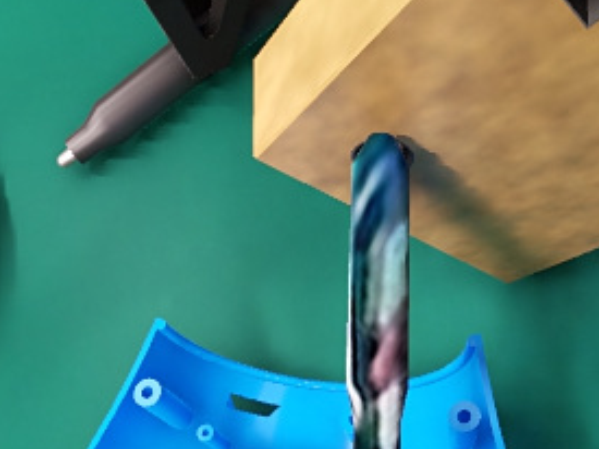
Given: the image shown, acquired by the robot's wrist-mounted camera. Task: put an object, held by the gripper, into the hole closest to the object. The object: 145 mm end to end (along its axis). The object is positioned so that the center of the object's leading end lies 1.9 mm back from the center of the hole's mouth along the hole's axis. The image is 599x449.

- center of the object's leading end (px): (381, 139)
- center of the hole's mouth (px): (382, 157)
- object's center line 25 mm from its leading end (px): (379, 262)
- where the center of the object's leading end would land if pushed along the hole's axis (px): (381, 130)
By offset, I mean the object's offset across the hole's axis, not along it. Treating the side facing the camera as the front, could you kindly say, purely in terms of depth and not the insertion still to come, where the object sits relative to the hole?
In front of it
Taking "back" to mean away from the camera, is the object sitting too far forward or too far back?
too far forward
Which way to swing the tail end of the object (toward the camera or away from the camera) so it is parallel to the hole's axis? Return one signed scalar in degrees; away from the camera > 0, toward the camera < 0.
-3
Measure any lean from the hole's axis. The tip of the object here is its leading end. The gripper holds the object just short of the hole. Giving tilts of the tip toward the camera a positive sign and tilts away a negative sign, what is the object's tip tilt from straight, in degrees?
+3°
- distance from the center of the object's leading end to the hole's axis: 8.4 mm
